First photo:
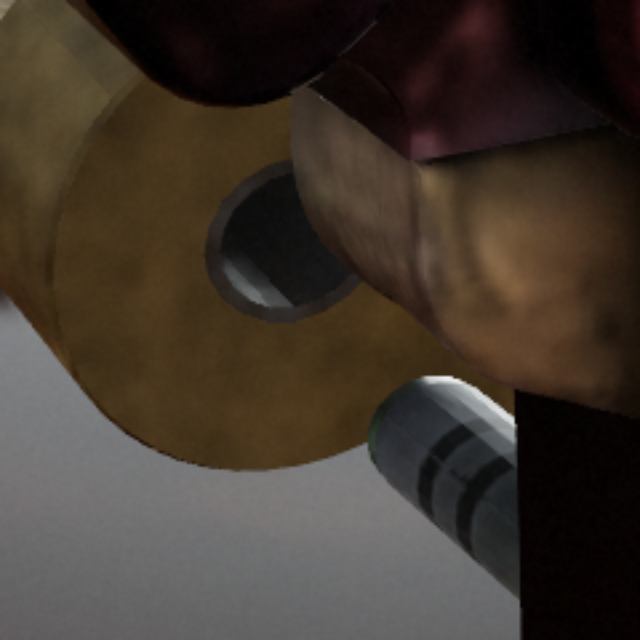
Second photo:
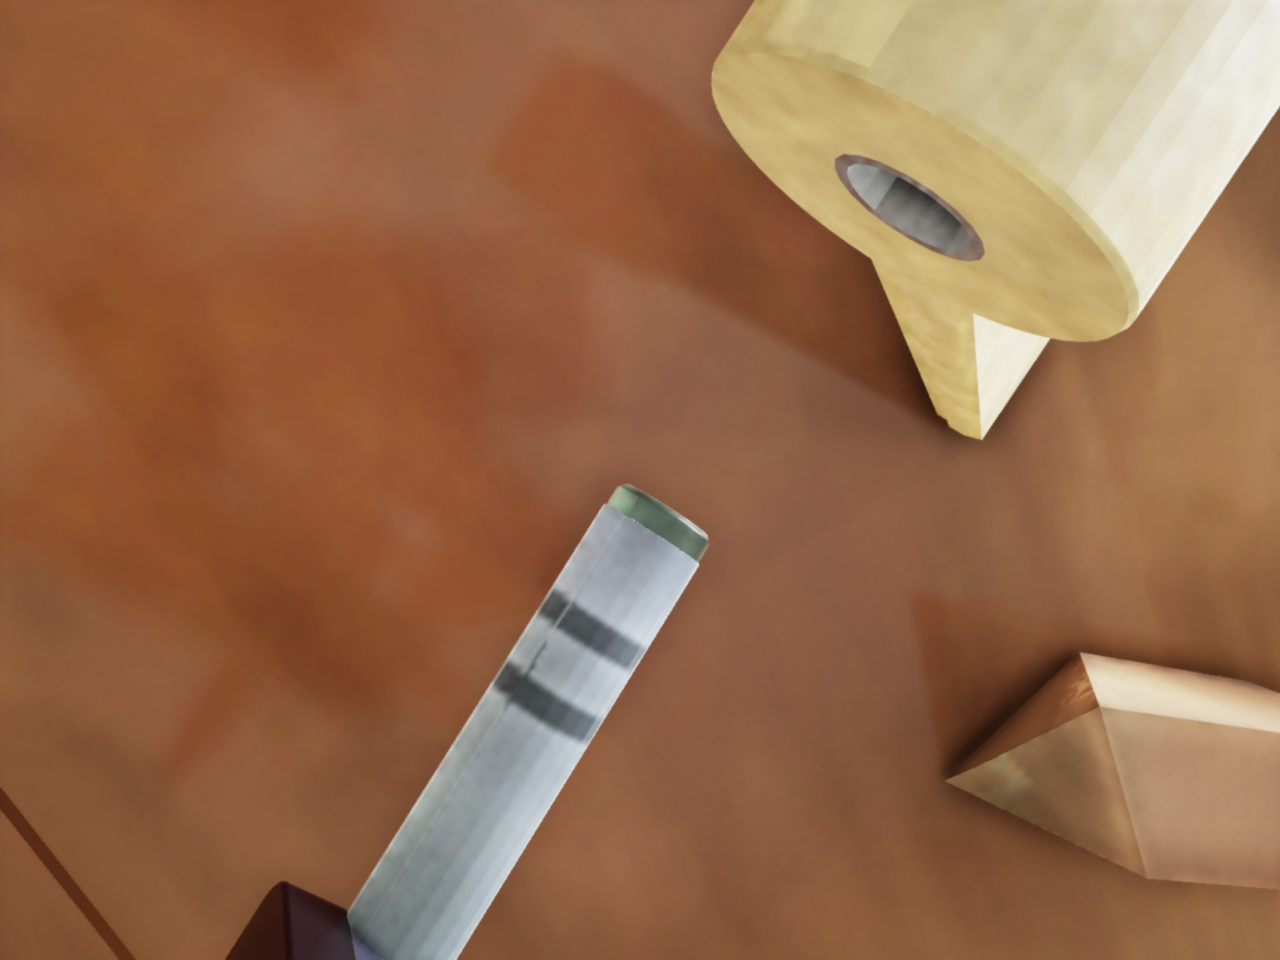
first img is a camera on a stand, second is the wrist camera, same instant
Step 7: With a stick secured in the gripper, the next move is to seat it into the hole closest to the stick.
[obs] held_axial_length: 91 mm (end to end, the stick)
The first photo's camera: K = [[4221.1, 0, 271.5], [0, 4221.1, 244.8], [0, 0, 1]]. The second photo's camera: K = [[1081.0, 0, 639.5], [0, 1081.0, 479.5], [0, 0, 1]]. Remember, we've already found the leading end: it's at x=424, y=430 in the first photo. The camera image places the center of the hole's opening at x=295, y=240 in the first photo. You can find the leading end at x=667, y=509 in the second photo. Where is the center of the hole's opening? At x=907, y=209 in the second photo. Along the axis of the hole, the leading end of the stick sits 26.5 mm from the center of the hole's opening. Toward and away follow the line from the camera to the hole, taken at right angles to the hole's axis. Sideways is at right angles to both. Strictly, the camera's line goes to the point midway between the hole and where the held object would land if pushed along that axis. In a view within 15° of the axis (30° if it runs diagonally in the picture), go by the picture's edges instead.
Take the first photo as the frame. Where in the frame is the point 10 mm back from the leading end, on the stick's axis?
x=491, y=486
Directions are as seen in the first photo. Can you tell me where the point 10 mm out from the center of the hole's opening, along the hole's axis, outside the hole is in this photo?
x=354, y=303
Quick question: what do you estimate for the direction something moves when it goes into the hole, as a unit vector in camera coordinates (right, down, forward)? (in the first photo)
[-0.36, -0.39, 0.85]
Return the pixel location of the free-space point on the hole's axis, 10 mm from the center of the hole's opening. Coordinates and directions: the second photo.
x=827, y=330
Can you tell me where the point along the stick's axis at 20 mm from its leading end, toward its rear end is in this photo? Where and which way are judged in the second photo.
x=512, y=758
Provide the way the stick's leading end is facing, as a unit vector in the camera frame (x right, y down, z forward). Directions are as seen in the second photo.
[0.53, -0.84, 0.09]
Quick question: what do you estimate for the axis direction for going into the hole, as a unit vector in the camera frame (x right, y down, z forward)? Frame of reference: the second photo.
[0.55, -0.83, -0.03]
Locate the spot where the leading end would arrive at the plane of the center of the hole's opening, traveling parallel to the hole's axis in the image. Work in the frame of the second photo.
x=879, y=189
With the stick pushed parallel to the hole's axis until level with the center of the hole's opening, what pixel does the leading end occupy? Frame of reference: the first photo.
x=261, y=255
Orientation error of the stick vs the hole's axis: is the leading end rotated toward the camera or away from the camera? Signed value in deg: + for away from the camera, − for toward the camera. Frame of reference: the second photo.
+7
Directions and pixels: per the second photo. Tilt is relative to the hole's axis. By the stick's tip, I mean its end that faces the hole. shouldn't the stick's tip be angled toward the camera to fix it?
yes
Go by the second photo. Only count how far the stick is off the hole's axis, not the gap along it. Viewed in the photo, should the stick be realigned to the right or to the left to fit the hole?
Right
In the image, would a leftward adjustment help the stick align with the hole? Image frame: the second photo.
No
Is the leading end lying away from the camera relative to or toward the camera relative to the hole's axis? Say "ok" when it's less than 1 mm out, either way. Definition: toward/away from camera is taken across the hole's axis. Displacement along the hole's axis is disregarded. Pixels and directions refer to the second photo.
ok
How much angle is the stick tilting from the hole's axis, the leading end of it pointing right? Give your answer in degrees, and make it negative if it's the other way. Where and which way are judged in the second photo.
-2
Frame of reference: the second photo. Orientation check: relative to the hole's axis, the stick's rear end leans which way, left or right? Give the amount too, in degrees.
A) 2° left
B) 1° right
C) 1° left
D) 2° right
D
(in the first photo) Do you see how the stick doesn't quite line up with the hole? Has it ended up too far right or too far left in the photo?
It's ended up too far left.
